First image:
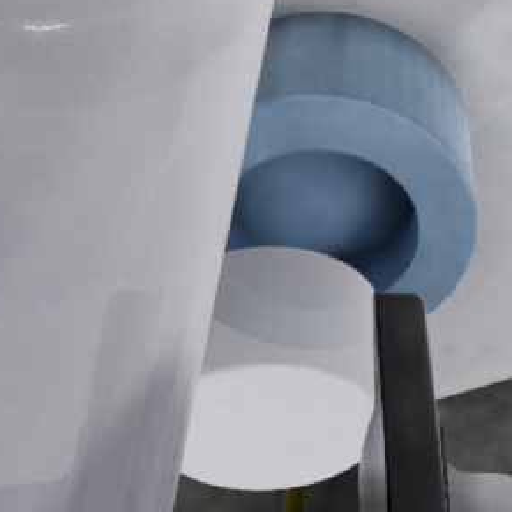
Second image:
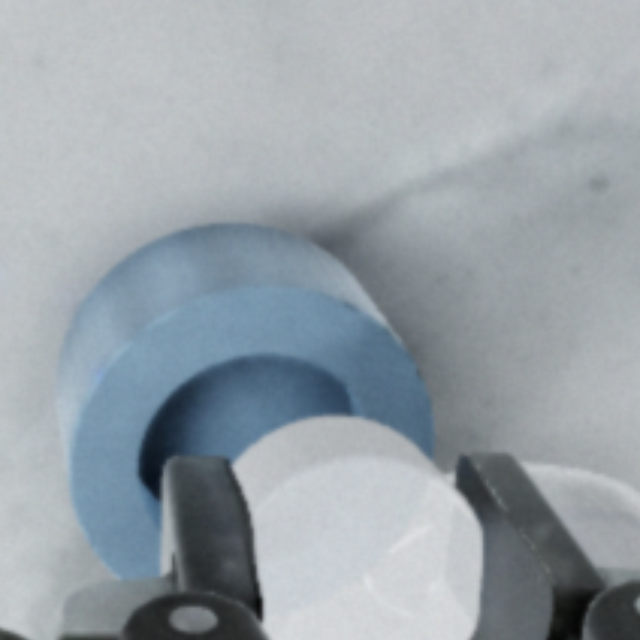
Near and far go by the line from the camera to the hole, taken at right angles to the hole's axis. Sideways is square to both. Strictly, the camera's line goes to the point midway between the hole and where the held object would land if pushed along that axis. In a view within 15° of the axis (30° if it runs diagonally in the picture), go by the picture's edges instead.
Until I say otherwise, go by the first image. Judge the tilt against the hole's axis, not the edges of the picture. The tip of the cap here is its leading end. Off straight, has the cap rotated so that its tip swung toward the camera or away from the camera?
Toward the camera
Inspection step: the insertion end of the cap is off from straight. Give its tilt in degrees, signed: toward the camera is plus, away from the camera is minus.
12°
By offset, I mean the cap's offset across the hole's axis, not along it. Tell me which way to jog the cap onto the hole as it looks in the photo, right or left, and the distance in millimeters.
Right, 5.3 millimeters
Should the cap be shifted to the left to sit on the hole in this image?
No
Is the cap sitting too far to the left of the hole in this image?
Yes
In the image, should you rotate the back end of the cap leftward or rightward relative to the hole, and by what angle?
Leftward, 4°
